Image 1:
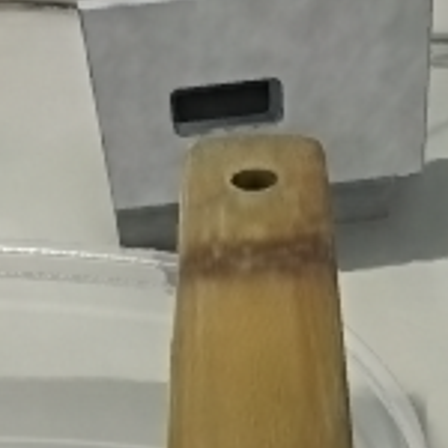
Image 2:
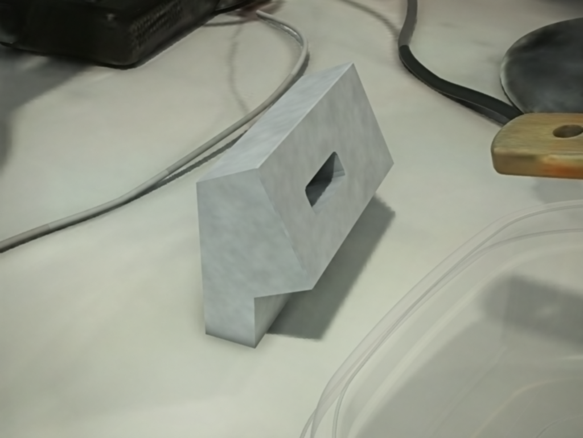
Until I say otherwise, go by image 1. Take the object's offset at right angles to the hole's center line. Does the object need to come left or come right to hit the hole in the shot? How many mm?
Right, 4 mm

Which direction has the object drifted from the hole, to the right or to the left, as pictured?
It has drifted to the left.

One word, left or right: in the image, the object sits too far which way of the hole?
left

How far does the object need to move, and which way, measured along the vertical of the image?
2 mm toward the bottom

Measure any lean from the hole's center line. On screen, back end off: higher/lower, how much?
Lower, 12°

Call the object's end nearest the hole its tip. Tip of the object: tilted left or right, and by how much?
Right by 9°

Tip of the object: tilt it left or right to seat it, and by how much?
Left by 9°

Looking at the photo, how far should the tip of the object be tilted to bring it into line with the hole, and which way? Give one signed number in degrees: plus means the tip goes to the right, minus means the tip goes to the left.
-9°
